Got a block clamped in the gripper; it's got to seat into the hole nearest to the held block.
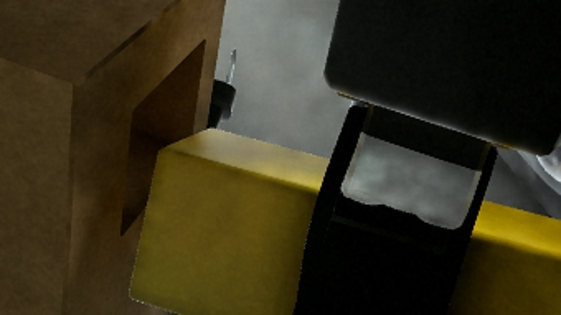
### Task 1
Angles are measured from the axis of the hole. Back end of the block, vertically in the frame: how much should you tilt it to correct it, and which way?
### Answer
5°, down
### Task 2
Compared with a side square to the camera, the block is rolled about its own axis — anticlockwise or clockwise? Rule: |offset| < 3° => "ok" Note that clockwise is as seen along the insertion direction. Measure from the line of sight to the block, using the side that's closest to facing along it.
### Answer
Anticlockwise
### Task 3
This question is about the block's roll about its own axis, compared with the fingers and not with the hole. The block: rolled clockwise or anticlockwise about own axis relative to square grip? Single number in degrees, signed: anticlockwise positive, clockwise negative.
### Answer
-6
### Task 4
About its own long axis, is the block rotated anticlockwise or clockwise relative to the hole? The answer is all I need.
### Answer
Clockwise
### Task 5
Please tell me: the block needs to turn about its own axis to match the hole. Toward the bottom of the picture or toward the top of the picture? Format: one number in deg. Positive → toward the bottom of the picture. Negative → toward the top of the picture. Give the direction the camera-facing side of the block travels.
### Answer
25
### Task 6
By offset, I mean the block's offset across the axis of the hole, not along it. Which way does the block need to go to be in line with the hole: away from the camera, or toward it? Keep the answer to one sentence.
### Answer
It needs to go away from the camera.
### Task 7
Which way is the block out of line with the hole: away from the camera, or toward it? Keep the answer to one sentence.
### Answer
It is out of line toward the camera.
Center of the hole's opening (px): (165,133)
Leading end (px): (171,204)
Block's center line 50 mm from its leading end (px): (436,283)
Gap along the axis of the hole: 0.0077 m
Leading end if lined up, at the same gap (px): (199,146)
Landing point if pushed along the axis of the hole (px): (134,190)
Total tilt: 5°
